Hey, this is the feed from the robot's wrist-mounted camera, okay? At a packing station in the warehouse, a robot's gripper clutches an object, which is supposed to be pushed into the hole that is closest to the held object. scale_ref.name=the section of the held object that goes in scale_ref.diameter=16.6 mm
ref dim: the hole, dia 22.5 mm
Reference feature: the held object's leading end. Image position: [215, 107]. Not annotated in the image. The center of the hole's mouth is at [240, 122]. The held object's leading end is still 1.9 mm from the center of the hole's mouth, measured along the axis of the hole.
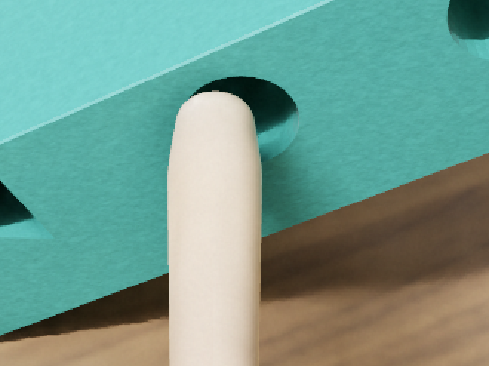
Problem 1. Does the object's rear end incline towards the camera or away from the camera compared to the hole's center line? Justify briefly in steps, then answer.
Leading end at [215, 107]
30 mm back along its center line: [214, 248]
If it were straight, that would be at [216, 226]
The difference has a component of 25.4 px away from the camera
At about 4.07 px/mm, that's 25.4 / 4.07 = 6.2 mm
Its rear end leans asin(6.2 / 30) = 12° that way, so its leading end points towards the camera
So: Away

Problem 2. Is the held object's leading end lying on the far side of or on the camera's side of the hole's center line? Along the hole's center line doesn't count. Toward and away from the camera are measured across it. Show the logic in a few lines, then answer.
Leading end at [215, 107], hole at [240, 122]
Gap along the axis ≈ 1.9 mm
Pushed straight in, it lands at [215, 100]
Its miss has a component of 22.1 px towards the camera
Scale that way ≈ 4.02 px/mm
Offset = 22.1 / 4.02 = 5.5 mm
So: Camera's side
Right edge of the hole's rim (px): [299, 121]
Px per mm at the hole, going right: 5.3
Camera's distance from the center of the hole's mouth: 22.9 cm
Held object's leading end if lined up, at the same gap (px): [240, 128]
